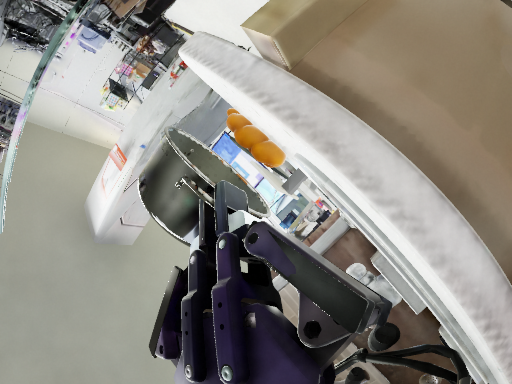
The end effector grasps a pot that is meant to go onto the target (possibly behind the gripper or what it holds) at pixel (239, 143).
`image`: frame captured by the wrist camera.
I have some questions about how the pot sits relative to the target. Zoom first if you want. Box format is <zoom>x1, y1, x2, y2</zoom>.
<zoom>130, 90, 320, 280</zoom>
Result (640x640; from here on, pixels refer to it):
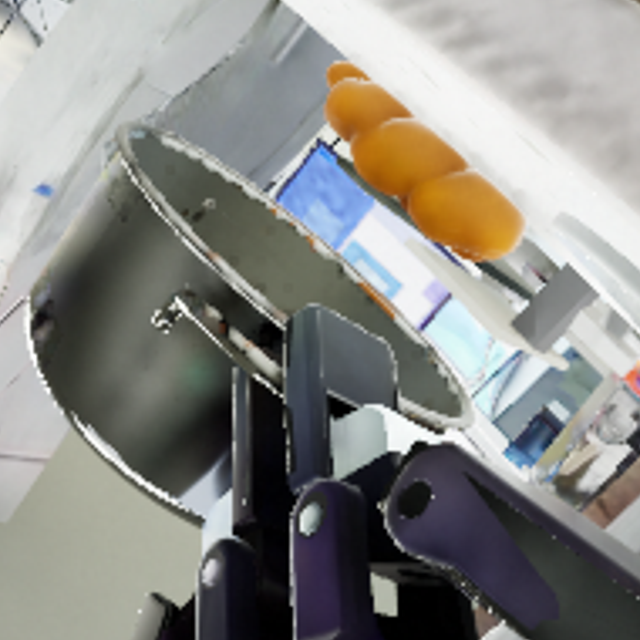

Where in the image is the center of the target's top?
(370, 181)

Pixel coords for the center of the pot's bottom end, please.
(305, 263)

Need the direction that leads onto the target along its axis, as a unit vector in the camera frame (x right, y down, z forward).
[0.67, -0.72, -0.20]

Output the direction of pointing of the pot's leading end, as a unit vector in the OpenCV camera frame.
[0.66, -0.73, -0.15]

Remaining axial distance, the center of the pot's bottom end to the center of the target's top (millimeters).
29.8 mm

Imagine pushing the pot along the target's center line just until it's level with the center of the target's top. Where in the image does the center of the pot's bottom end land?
(374, 185)

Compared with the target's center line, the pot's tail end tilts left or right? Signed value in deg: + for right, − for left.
1

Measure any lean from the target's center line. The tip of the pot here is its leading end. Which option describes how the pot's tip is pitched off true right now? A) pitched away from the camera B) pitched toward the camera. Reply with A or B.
A

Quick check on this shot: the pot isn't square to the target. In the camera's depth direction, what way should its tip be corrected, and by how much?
Toward the camera, 3°
